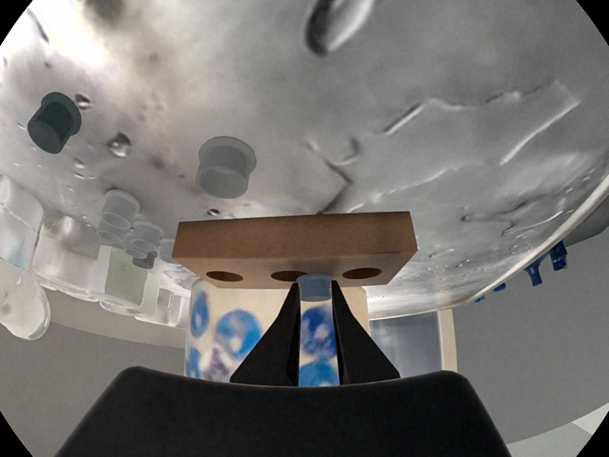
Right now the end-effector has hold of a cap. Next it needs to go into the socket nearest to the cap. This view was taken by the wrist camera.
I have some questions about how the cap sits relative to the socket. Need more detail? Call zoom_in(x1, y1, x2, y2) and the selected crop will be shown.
zoom_in(240, 220, 400, 380)
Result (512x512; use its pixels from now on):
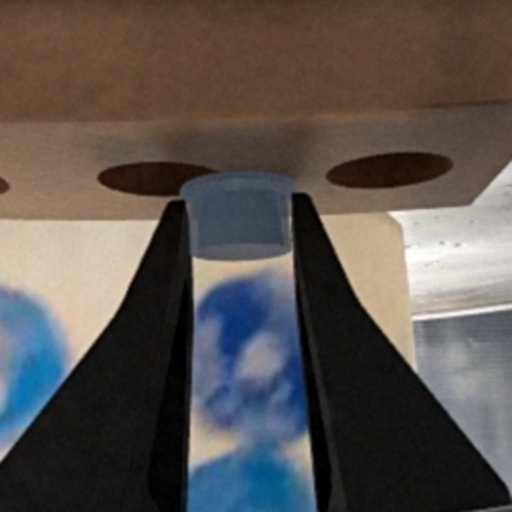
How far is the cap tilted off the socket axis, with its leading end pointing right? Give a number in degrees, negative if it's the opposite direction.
-1.0
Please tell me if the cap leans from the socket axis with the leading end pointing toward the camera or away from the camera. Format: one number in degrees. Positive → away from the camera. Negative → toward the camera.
0.1
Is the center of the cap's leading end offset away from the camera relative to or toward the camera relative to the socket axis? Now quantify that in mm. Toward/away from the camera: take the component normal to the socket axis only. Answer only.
2 mm away
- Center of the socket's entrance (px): (161, 180)
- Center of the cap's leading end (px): (238, 187)
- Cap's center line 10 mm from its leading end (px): (240, 237)
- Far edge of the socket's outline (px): (164, 197)
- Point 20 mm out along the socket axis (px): (160, 283)
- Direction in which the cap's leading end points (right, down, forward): [-0.02, -0.89, 0.46]
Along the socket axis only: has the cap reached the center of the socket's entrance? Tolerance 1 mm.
Yes
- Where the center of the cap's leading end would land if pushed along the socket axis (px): (238, 183)
